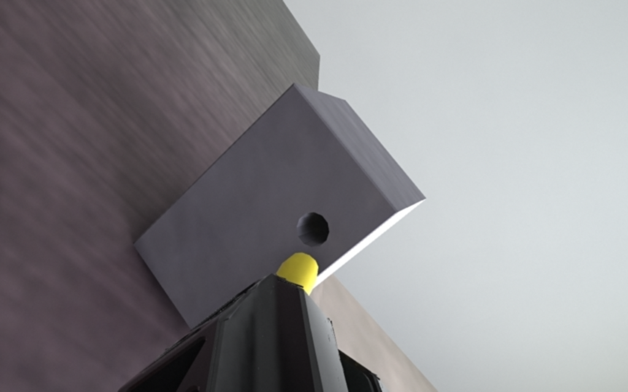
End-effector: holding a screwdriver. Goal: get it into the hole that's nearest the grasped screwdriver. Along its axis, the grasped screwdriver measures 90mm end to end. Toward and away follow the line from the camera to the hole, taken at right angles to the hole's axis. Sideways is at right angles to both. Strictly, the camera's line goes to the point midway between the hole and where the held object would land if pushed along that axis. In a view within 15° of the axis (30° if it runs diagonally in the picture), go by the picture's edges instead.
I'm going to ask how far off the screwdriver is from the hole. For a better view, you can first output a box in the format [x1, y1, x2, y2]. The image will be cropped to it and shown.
[280, 190, 410, 320]
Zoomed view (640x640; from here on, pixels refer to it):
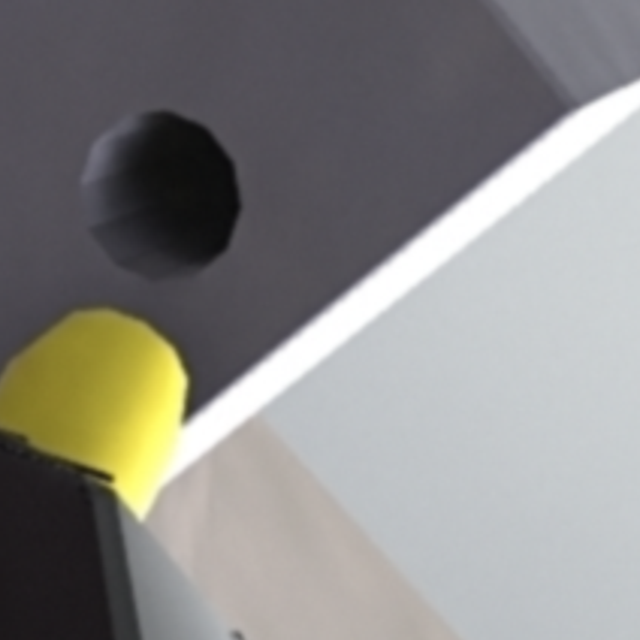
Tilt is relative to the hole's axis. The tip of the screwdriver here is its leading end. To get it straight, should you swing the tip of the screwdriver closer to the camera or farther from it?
farther
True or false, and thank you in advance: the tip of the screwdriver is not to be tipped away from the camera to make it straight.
False
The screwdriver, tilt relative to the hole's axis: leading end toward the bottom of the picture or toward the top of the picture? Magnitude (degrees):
24.8° up
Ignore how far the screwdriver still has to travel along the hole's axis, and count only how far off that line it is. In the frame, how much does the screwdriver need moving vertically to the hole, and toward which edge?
6.8 mm, toward the top edge
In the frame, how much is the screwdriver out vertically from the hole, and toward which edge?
6.8 mm, toward the bottom edge
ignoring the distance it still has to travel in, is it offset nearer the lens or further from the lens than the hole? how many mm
nearer the lens, 3.5 mm
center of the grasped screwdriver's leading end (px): [117, 366]
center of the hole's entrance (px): [159, 196]
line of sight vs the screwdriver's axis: 47.6°
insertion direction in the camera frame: [0.36, -0.07, 0.93]
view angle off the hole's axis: 22.7°
